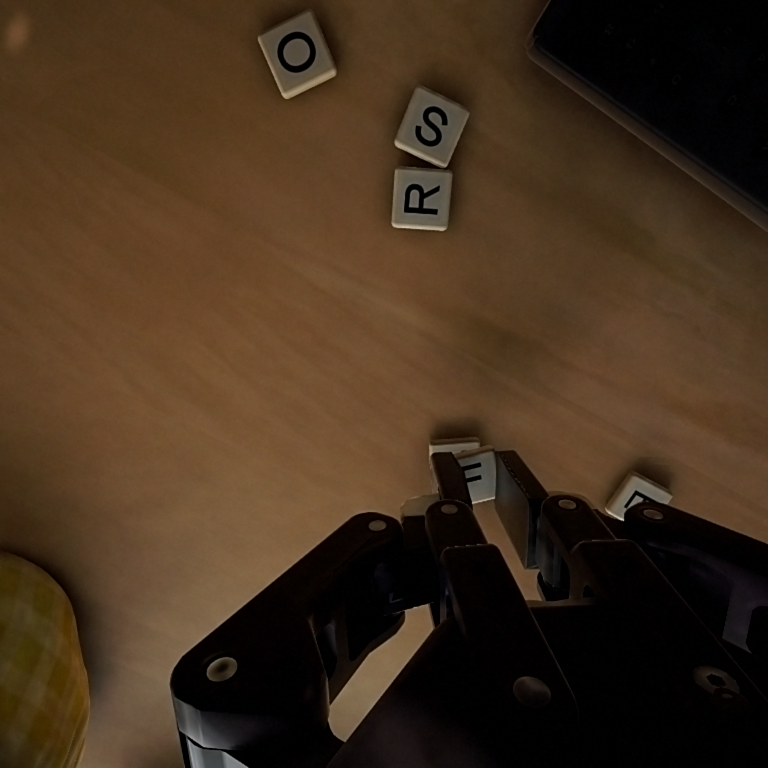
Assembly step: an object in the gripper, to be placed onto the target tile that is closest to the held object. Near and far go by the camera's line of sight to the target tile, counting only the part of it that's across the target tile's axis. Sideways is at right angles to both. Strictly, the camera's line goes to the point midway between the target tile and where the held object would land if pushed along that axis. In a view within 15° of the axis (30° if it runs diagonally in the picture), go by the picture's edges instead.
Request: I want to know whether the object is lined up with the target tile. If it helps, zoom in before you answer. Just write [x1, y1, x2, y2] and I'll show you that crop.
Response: [380, 390, 500, 510]
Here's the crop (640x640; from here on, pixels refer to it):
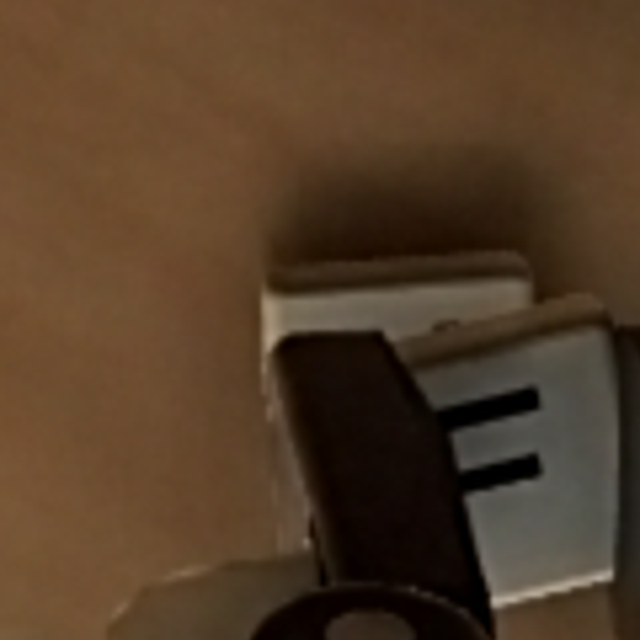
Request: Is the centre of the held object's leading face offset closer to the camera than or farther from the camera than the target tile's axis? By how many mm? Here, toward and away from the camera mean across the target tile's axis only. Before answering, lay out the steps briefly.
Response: Leading end at (483, 448), target tile at (405, 401)
Gap along the axis ≈ 12.1 mm
Pushed straight on, it lands at (450, 376)
Its miss has a component of 6.2 px closer to the camera
Scale that way ≈ 13.36 px/mm
Offset = 6.2 / 13.36 = 0.5 mm
Answer: closer, 0.5 mm
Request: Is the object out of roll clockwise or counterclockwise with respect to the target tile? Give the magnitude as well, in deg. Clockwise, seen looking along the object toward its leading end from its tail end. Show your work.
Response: Across its leading end, its midline runs from (342, 483) to (624, 414)
Matched to the target tile, that would run from (339, 459) to (627, 437)
So it's rolled about 10° counterclockwise
Answer: counterclockwise, 10°
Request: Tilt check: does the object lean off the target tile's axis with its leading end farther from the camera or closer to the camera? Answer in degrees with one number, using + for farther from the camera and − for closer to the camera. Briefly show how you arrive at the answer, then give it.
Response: If it were straight, the object would be seen about 26° from end-on
It's seen about 28° from end-on
Its tail end leans 28 - 26 = 2° farther from the camera, so its leading end points closer to the camera
Answer: -2
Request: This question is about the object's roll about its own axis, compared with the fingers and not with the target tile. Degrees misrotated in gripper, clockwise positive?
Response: -13°
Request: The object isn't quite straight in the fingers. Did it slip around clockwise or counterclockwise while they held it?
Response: It slipped around counterclockwise, 13 degrees.
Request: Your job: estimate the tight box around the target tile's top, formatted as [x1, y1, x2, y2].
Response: [263, 263, 543, 536]
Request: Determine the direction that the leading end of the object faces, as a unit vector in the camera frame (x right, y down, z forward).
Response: [-0.03, -0.27, 0.96]
